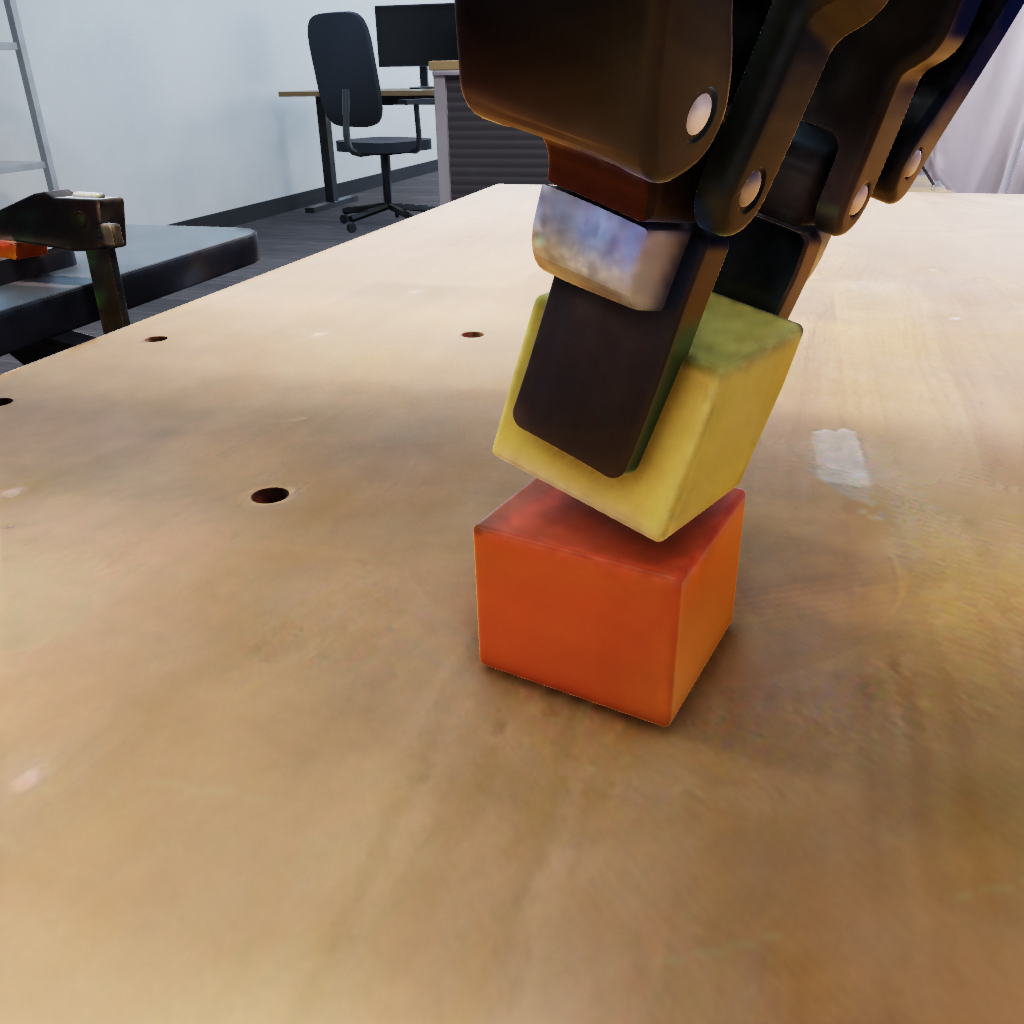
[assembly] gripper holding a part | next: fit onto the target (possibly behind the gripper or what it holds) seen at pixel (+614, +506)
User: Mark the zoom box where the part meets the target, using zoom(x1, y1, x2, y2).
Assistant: zoom(400, 220, 960, 780)
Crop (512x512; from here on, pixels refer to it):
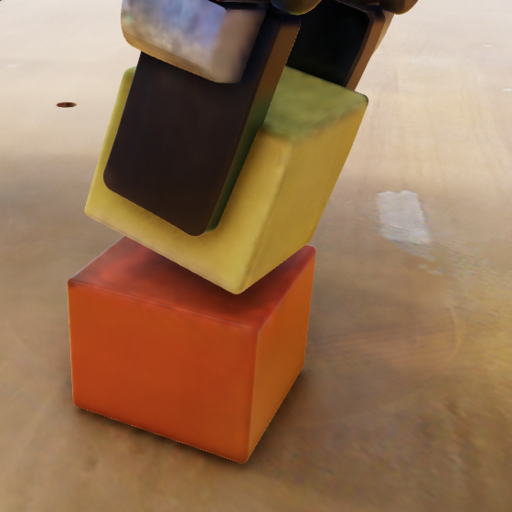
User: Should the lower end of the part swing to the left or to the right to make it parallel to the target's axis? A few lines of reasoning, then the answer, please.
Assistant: Lower end at (199, 230)
10 mm back along its center line: (211, 182)
If it were straight, that would be at (201, 179)
The difference has a component of 10.3 px to the right
At about 5.55 px/mm, that's 10.3 / 5.55 = 1.9 mm
Its rear end leans asin(1.9 / 10) = 11° that way, so its lower end points to the left
=> right
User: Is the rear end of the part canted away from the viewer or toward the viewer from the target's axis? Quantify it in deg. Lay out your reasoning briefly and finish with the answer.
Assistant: Lower end at (199, 230)
10 mm back along its center line: (211, 182)
If it were straight, that would be at (201, 179)
The difference has a component of 1.3 px toward the viewer
At about 1.94 px/mm, that's 1.3 / 1.94 = 0.7 mm
Its rear end leans asin(0.7 / 10) = 4° that way, so its lower end points away from the viewer
=> 4° toward
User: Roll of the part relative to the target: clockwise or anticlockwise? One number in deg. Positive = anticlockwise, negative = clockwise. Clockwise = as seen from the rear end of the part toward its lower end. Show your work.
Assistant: Across its lower end, its midline runs from (128, 194) to (278, 269)
Matched to the target, that would run from (121, 198) to (284, 264)
So it's rolled about 9° clockwise
=> -9
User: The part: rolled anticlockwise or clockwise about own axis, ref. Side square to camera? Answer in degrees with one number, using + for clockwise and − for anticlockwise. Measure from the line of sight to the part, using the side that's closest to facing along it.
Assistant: 26
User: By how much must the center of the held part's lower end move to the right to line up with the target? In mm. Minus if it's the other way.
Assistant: -0.3
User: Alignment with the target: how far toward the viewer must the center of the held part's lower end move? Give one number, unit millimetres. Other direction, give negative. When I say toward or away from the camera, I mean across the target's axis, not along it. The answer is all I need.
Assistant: 0.4
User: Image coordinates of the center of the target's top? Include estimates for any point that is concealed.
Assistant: (196, 261)
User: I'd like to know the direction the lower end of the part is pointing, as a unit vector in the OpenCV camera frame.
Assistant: [-0.16, 0.84, 0.52]
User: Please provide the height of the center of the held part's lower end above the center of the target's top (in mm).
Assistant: 6.4
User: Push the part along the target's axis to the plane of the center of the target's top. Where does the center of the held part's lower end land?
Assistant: (198, 260)
